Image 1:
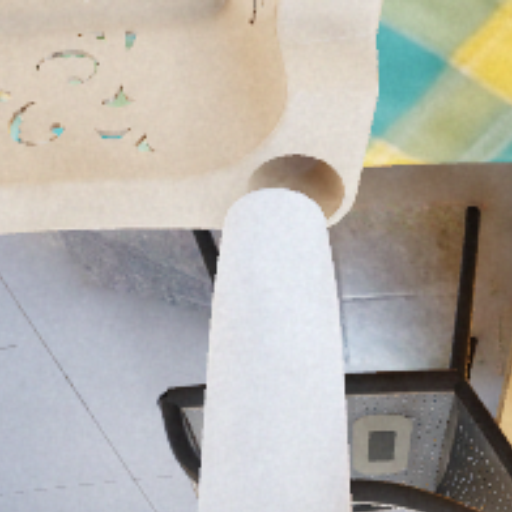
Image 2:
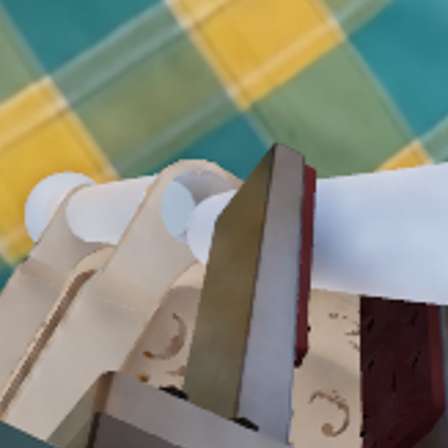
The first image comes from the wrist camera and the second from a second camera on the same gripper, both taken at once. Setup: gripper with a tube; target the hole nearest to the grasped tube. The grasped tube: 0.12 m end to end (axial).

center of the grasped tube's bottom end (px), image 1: (275, 225)
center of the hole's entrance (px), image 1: (295, 192)
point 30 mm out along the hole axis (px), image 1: (300, 319)
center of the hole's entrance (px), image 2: (199, 207)
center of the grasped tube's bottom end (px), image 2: (223, 232)
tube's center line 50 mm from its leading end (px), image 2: (310, 234)
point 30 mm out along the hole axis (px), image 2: (240, 206)
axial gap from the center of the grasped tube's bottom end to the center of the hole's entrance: 13.6 mm
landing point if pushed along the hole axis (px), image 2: (206, 231)
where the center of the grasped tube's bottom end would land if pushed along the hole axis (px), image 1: (274, 174)

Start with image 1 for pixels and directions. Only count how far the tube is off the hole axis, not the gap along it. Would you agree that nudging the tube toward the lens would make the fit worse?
Yes
